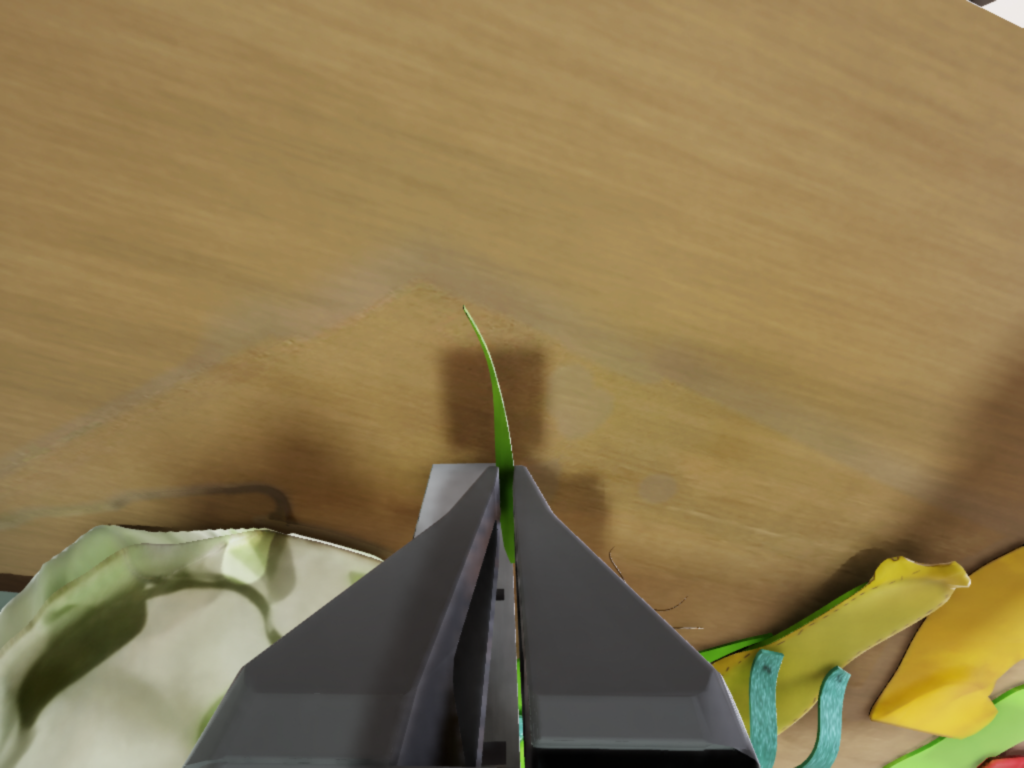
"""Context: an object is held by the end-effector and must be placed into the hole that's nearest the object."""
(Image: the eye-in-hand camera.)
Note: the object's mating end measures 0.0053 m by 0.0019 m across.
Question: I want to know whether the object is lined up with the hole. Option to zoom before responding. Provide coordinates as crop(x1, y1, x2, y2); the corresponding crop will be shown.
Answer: crop(440, 460, 590, 610)
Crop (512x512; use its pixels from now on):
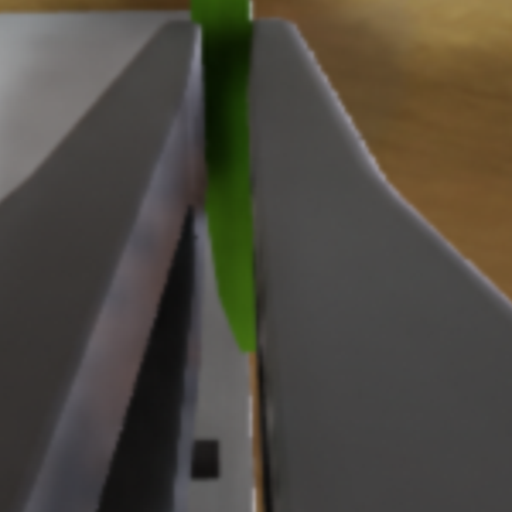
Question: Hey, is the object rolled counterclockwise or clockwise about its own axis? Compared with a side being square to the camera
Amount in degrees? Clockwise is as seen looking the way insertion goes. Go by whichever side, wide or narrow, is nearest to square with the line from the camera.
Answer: clockwise, 5°
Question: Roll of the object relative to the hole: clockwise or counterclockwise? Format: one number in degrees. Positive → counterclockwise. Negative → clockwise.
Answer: -1
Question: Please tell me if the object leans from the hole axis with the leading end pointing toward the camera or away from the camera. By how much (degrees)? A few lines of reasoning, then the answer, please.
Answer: Leading end at [252, 344]
30 mm back along its center line: [221, 83]
If it were straight, that would be at [254, 79]
The difference has a component of 2.8 px toward the camera
At about 7.6 px/mm, that's 2.8 / 7.6 = 0.4 mm
Its back end leans asin(0.4 / 30) = 1° that way, so its leading end points away from the camera
Final answer: away, 1°
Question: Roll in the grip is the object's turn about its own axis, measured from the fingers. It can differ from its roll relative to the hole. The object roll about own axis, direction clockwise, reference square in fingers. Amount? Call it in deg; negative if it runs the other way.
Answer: -2
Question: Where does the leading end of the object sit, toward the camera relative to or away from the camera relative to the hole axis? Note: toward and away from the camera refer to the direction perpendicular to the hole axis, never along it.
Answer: away
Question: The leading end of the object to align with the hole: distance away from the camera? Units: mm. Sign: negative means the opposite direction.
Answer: -2.1
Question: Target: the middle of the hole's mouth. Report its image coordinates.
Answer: [179, 459]
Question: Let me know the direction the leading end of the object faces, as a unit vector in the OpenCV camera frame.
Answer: [0.09, 0.91, 0.41]
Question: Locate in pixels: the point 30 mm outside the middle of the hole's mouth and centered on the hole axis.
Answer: [173, 214]
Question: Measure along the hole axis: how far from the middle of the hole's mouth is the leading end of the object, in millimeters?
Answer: 12.4 mm
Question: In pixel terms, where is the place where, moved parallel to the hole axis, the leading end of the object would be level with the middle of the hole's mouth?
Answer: [251, 438]
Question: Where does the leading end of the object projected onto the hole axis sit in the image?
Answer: [177, 364]
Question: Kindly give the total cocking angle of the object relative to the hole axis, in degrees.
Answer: 5°
